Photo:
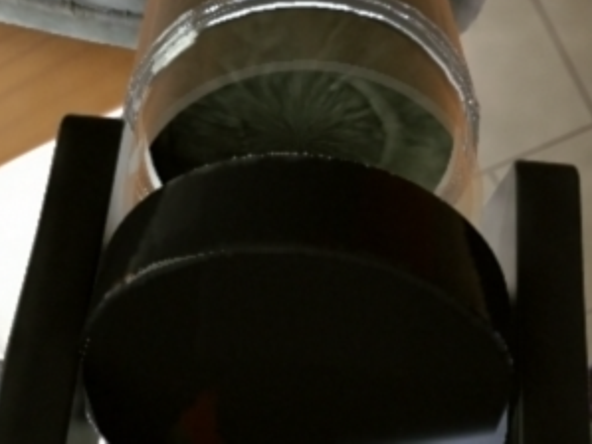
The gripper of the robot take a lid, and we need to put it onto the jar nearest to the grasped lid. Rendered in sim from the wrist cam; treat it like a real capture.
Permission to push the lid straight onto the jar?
No. Tilt the lid's rear end 5° right and 3° towards the camera, pivoting on its leading end. Shift the lid 8.9 mm towards the camera. Then guide it straight on.
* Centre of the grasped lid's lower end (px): [301, 306]
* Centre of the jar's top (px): [303, 211]
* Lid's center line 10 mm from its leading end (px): [295, 384]
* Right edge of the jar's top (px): [485, 207]
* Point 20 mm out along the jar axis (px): [307, 357]
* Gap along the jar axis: 5.2 mm
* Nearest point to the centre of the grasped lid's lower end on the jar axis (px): [303, 245]
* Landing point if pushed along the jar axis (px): [301, 271]
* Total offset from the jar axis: 9.0 mm
